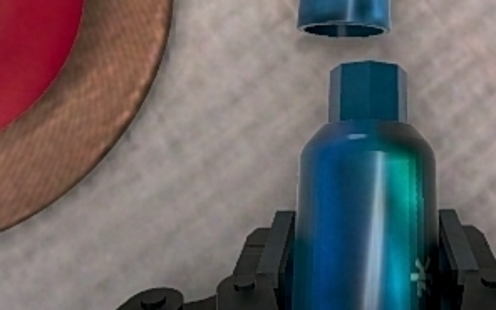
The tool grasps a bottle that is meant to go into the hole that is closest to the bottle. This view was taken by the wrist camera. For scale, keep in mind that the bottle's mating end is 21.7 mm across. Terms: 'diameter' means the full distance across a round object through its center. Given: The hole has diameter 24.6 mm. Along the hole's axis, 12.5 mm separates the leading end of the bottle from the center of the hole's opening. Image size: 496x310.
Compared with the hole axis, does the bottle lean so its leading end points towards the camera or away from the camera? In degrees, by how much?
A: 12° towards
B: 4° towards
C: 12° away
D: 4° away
C
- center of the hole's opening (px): (344, 30)
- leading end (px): (368, 71)
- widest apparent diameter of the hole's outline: 80 px
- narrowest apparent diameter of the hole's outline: 13 px
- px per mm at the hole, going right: 3.3
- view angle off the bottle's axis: 73°
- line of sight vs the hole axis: 81°
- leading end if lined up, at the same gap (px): (343, 71)
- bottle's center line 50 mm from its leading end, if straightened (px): (365, 242)
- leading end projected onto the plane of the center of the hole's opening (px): (369, 31)
